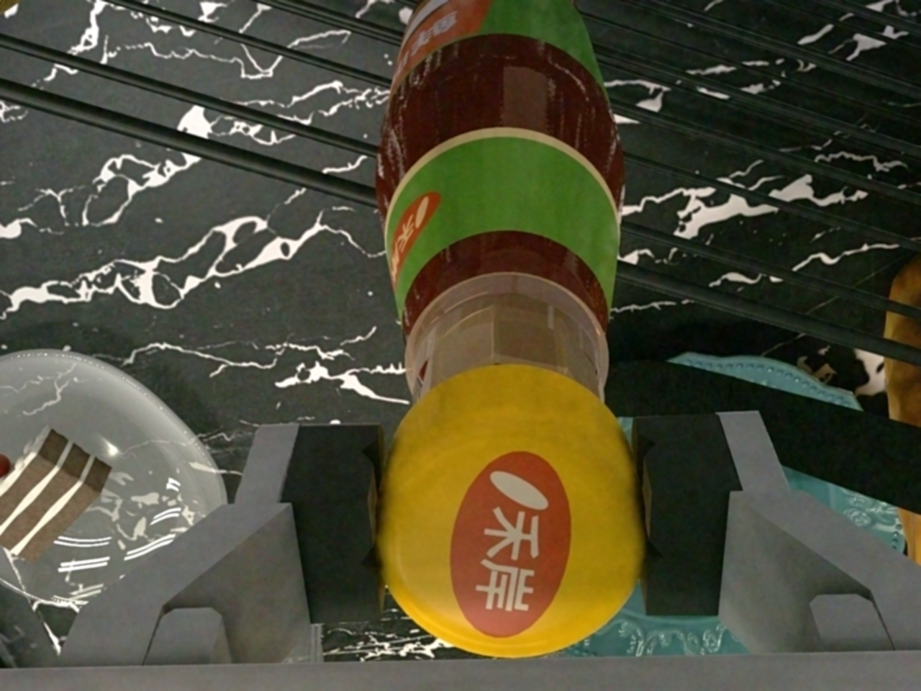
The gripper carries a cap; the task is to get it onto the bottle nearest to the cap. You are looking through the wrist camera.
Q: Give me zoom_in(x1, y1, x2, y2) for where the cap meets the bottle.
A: zoom_in(260, 211, 740, 691)
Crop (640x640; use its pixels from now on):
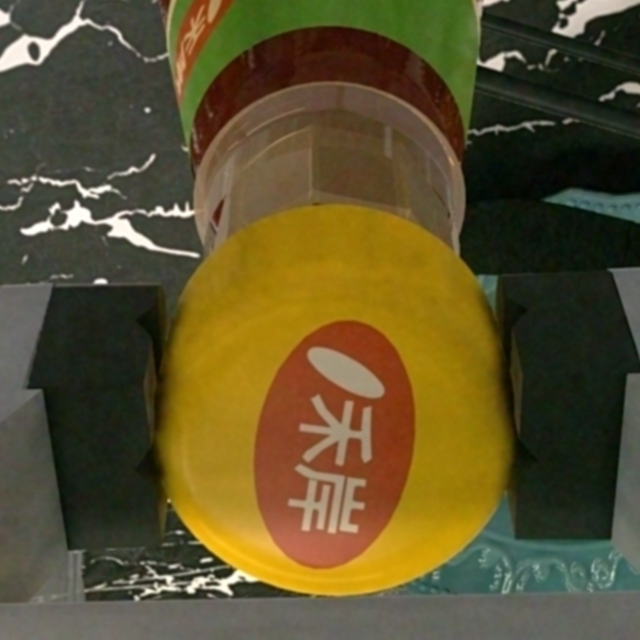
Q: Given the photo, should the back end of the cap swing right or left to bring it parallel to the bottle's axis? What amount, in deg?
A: 0°
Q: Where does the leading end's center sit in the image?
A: [332, 359]
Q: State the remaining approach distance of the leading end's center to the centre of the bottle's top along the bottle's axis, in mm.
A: 13.0 mm
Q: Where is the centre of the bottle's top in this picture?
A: [332, 298]
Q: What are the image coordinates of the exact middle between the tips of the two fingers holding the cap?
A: [331, 329]
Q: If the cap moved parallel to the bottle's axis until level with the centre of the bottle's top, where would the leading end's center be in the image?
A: [330, 282]
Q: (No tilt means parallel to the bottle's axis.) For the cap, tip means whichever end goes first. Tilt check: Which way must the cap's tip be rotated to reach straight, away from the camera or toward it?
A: The tip must be rotated 12° toward the camera.
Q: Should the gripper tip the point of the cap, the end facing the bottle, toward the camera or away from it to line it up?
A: Toward the camera
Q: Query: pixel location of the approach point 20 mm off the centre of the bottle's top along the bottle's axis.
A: [337, 424]
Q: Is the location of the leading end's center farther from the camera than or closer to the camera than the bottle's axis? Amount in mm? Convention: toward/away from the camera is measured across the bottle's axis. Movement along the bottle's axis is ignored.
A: closer, 2.0 mm
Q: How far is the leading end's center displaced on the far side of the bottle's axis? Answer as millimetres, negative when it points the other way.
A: -2.0
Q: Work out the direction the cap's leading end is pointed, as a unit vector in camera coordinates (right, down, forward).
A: [0.03, -0.31, 0.95]
